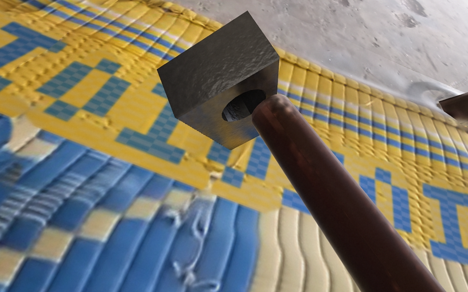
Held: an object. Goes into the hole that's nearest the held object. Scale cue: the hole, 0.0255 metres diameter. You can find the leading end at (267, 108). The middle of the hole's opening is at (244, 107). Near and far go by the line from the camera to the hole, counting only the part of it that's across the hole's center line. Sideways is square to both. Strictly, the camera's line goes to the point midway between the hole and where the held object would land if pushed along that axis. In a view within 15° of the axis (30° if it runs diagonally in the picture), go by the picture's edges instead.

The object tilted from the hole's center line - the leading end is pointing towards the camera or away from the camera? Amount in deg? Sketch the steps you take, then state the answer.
Leading end at (267, 108)
50 mm back along its center line: (330, 196)
If it were straight, that would be at (320, 198)
The difference has a component of 2.6 px towards the camera
At about 0.69 px/mm, that's 2.6 / 0.69 = 3.8 mm
Its rear end leans asin(3.8 / 50) = 4° that way, so its leading end points away from the camera
Final answer: away, 4°

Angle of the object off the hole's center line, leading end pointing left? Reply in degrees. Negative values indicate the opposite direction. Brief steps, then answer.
Leading end at (267, 108)
50 mm back along its center line: (330, 196)
If it were straight, that would be at (320, 198)
The difference has a component of 9.2 px right
At about 2.47 px/mm, that's 9.2 / 2.47 = 3.7 mm
Its rear end leans asin(3.7 / 50) = 4° that way, so its leading end points left
Final answer: 4

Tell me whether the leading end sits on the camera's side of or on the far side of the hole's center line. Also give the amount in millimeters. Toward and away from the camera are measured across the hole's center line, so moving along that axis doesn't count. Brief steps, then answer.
Leading end at (267, 108), hole at (244, 107)
Gap along the axis ≈ 5.2 mm
Pushed straight in, it lands at (262, 101)
Its miss has a component of 4.6 px away from the camera
Scale that way ≈ 0.82 px/mm
Offset = 4.6 / 0.82 = 5.6 mm
Final answer: far side, 5.6 mm

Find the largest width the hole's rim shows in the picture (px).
50 px

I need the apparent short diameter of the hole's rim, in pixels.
23 px

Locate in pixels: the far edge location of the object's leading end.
(270, 115)

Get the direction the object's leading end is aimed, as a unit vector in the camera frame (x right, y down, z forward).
[-0.45, -0.82, 0.35]

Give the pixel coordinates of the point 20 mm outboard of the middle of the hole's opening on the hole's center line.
(261, 139)
